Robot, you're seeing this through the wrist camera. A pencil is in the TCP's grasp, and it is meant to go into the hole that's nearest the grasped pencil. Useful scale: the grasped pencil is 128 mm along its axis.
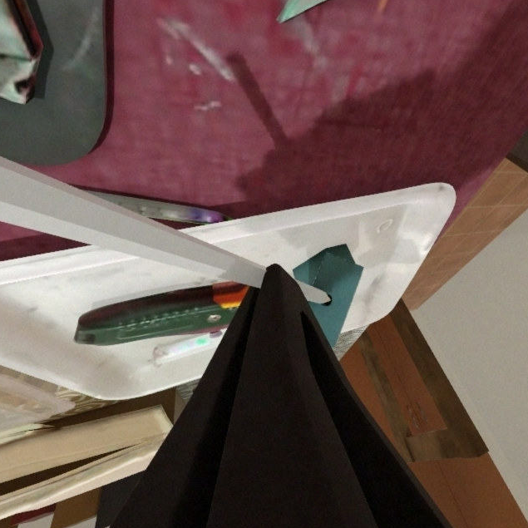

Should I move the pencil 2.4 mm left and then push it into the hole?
No. Swing the pencil's tail end 11 degrees right and 4 degrees down in the image, pivoting on its leading end. Then make that move, and slide it straight in.
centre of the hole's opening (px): x=325, y=299
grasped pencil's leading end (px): x=329, y=299
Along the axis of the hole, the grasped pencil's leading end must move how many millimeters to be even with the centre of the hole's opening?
Unclear from nearly end-on: about 0 to 14 mm. A look from the side would help.
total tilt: 12 degrees
